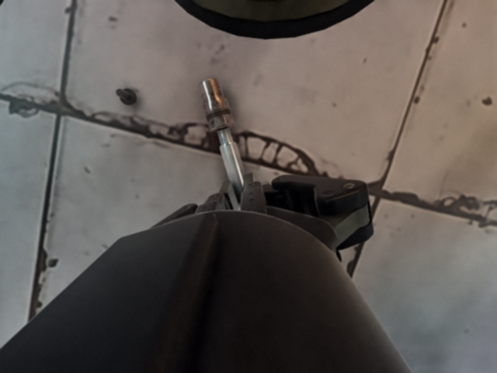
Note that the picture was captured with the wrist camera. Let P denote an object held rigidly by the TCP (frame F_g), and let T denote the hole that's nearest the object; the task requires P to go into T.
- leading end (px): (223, 130)
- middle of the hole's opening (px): (222, 128)
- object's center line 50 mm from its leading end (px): (240, 186)
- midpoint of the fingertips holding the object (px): (241, 187)
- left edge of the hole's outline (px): (215, 130)
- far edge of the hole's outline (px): (223, 129)
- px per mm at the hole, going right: 1.2
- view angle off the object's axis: 78°
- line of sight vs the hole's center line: 81°
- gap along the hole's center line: 1.7 mm
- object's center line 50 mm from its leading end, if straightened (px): (241, 185)
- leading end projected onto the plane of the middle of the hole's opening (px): (222, 128)

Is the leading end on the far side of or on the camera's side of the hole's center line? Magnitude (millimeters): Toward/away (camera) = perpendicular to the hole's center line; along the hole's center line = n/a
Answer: Hard to tell from this view: somewhere between 15.0 mm to the camera's side and 7.0 mm to the far side. A closer look or another angle would help.

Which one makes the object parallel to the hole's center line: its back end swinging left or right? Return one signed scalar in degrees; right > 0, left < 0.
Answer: 1

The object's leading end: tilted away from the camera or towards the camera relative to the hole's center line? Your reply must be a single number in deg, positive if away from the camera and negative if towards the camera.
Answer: 4
